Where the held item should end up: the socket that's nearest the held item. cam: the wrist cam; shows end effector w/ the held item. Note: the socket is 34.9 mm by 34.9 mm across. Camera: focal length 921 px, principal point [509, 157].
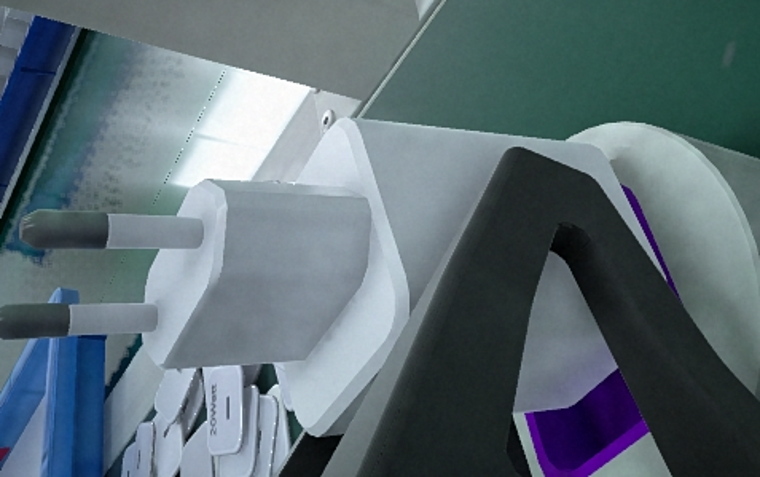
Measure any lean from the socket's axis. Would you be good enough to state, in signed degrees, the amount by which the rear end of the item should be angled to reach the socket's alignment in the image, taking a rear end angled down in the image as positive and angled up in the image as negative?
-7°
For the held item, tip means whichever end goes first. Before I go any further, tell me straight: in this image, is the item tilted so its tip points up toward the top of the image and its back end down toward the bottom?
Yes
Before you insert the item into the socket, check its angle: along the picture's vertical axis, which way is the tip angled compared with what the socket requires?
Up
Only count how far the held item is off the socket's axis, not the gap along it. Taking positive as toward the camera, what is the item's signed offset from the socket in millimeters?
+1.5 mm
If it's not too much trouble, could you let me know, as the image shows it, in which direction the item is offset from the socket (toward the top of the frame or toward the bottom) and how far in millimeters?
Toward the top of the frame, 8.7 mm
